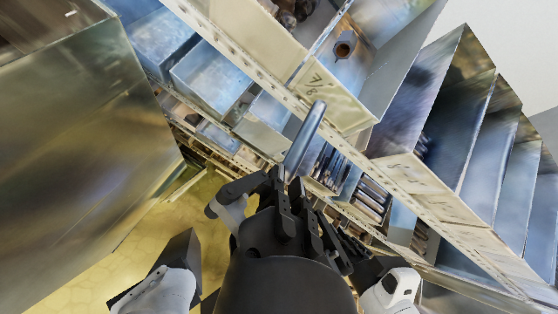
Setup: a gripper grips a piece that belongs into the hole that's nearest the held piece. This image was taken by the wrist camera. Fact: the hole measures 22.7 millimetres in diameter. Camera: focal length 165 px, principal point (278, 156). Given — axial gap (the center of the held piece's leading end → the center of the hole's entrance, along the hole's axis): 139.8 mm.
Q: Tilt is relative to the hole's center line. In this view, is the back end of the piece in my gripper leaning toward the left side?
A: Yes

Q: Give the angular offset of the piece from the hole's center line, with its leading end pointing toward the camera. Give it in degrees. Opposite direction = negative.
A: 8

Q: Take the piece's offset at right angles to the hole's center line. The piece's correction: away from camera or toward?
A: Away from the camera.

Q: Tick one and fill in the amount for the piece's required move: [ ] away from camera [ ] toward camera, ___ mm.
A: Away from camera, 5.6 mm

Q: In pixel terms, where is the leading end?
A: (320, 104)

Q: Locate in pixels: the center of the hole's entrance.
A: (342, 50)

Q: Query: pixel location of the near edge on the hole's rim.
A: (345, 44)

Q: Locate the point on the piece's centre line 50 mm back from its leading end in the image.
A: (306, 132)

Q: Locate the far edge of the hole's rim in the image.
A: (340, 56)

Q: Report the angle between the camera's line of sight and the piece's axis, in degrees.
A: 55°

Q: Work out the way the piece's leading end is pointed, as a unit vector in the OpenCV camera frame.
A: [0.45, -0.86, 0.23]

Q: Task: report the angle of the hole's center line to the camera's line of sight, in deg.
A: 31°

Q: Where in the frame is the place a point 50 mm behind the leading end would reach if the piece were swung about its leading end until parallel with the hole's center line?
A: (309, 130)

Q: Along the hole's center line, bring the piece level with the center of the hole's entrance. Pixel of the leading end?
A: (343, 47)

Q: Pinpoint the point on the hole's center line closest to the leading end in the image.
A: (320, 106)
